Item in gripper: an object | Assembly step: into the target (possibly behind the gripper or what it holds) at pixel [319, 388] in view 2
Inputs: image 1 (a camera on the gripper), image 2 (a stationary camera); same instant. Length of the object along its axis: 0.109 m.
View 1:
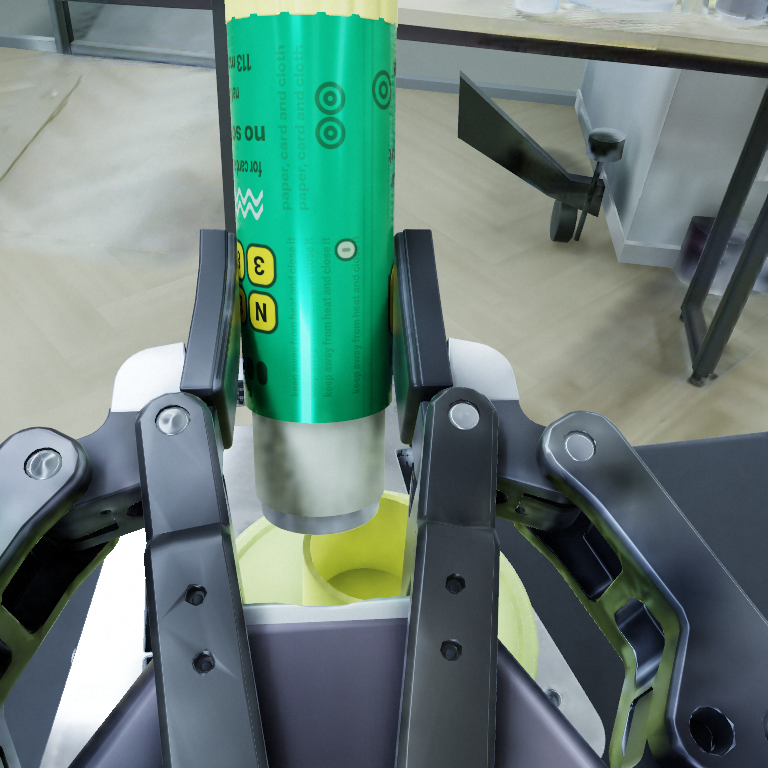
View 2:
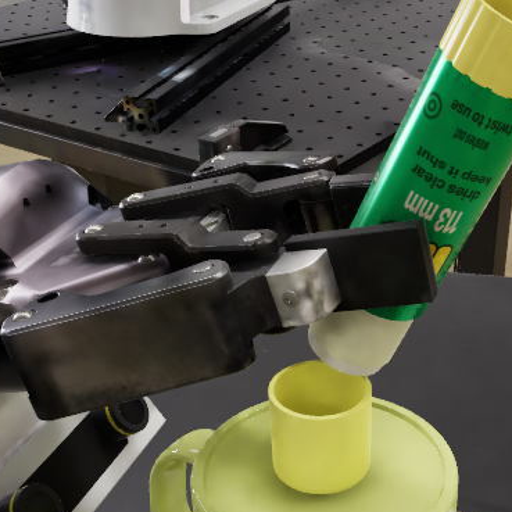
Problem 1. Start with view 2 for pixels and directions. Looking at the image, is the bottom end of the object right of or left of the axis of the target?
right
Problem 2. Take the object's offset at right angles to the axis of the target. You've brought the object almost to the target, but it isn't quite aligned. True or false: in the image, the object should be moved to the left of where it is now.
True
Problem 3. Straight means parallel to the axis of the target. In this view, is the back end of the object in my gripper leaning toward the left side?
No
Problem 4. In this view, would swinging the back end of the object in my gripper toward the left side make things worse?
No
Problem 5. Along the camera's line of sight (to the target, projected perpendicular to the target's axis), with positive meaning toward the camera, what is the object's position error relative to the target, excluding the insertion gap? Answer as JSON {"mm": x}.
{"mm": -9.6}
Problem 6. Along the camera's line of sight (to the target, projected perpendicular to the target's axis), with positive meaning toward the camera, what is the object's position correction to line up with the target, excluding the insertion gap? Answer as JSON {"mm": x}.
{"mm": 9.6}
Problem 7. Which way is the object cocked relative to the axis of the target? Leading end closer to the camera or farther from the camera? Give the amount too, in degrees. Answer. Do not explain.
farther, 7°
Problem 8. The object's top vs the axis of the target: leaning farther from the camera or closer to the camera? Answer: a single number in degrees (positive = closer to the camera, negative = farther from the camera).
7
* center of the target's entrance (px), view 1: x=374, y=546
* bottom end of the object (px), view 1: x=320, y=508
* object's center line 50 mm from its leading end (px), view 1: x=316, y=274
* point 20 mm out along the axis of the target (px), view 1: x=380, y=484
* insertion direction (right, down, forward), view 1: [-0.07, 0.75, 0.66]
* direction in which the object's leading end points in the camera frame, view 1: [-0.01, 0.95, 0.30]
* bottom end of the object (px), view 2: x=345, y=348
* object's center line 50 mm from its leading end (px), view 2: x=416, y=215
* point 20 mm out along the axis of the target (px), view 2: x=318, y=331
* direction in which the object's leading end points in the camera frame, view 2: [-0.38, 0.71, 0.59]
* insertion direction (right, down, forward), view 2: [0.01, 0.84, 0.55]
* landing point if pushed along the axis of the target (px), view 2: x=345, y=369
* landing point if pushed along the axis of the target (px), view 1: x=320, y=531
